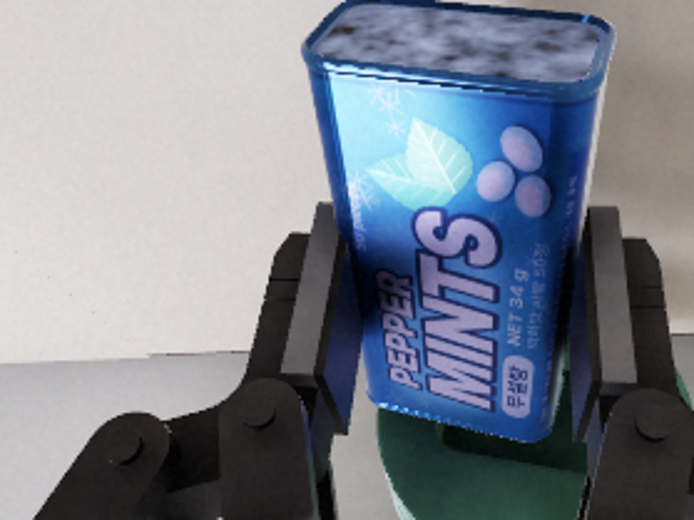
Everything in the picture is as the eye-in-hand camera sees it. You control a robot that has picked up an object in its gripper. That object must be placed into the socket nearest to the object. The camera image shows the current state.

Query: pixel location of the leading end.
x=464, y=385
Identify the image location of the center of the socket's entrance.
x=535, y=412
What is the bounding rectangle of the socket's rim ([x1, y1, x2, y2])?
[429, 351, 635, 481]
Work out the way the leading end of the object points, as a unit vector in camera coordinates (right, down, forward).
[0.01, 0.65, 0.76]
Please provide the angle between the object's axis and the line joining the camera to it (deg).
39
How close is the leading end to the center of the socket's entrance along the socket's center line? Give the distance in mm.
13.1 mm
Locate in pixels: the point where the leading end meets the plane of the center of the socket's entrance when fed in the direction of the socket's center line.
x=464, y=412
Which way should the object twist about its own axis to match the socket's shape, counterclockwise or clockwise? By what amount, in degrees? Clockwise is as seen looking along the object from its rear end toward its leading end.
5° counterclockwise
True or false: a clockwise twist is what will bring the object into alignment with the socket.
False
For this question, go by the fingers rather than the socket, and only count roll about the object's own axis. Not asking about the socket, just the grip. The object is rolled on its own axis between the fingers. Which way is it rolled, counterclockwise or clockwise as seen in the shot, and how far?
Clockwise, 13°
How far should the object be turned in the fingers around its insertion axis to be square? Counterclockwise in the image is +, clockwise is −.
13°
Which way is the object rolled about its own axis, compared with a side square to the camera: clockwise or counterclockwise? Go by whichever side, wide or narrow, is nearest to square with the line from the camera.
clockwise
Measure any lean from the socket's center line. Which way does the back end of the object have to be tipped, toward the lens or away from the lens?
Toward the lens
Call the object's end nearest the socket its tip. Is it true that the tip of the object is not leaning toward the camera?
No
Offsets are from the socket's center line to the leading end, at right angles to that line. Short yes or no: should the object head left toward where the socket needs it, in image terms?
No
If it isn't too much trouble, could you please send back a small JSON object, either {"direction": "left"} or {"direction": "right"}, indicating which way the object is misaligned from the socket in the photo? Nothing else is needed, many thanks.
{"direction": "left"}
